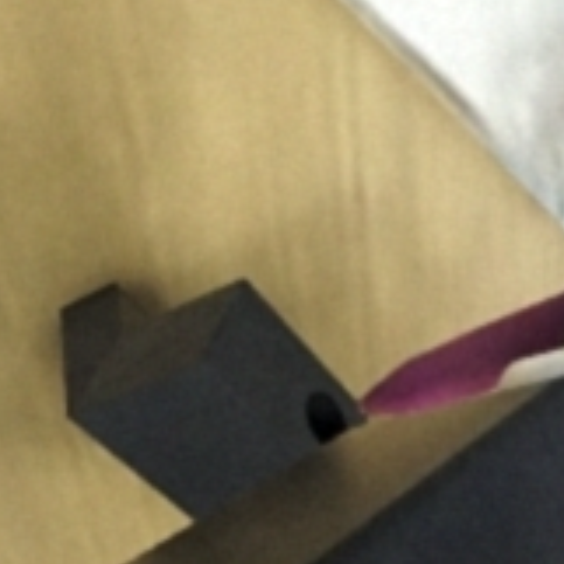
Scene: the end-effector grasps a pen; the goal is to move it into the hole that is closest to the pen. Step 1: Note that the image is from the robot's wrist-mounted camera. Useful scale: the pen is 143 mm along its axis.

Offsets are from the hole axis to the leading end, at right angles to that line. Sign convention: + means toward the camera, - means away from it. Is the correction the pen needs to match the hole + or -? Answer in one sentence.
The correction is -.
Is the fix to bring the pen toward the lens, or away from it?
Away from the lens, 8.2 mm.
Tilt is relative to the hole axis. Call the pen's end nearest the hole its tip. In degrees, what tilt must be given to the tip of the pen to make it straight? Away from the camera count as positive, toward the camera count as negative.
-12°
